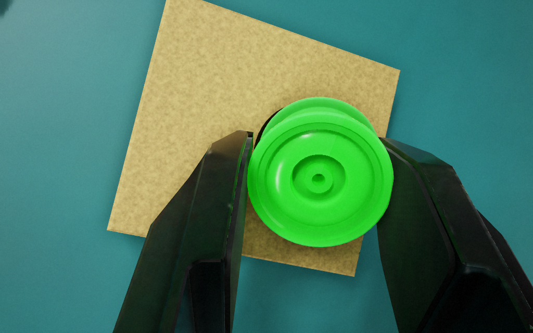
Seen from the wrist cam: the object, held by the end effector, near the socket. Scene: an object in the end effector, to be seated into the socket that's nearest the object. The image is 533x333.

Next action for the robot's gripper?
Tilt the object's tail end 18.0° toward the top of the picture and 22.8° away from the viewer, pivoting on its leading end. Shift the object 1.6 mm away from the viewer. Then slide it straight in.
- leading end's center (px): (318, 156)
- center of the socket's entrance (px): (306, 157)
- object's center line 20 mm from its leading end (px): (318, 183)
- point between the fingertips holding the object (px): (316, 141)
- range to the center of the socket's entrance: 12.4 cm
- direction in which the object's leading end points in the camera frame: [0.12, -0.33, 0.94]
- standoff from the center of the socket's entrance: 12.8 mm
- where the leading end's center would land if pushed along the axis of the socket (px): (302, 157)
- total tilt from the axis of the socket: 28.8°
